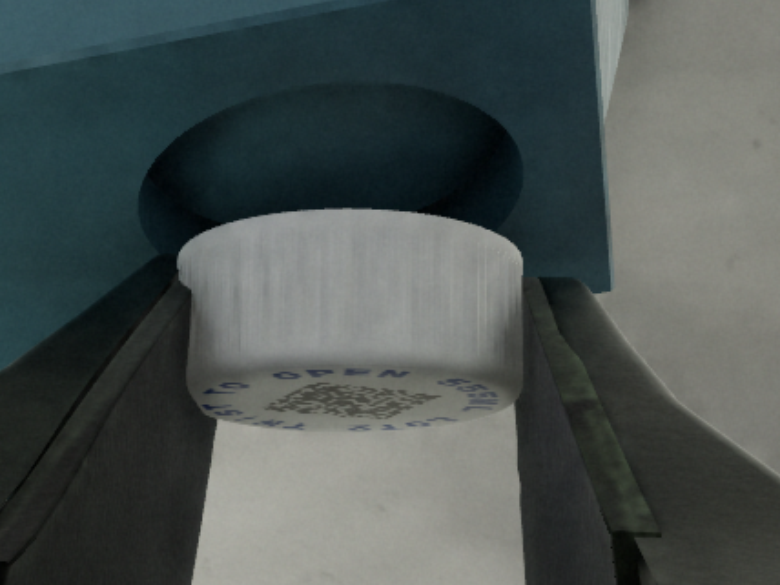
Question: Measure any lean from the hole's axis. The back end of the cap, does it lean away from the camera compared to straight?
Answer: Yes
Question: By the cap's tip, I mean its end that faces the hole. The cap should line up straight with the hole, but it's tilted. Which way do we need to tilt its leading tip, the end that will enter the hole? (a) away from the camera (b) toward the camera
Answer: a
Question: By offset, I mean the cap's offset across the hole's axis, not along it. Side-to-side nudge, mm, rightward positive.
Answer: -1 mm
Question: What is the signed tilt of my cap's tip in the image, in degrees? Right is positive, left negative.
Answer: 7°
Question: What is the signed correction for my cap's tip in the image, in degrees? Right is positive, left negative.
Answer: -7°
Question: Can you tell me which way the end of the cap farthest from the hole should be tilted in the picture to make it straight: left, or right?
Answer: Right
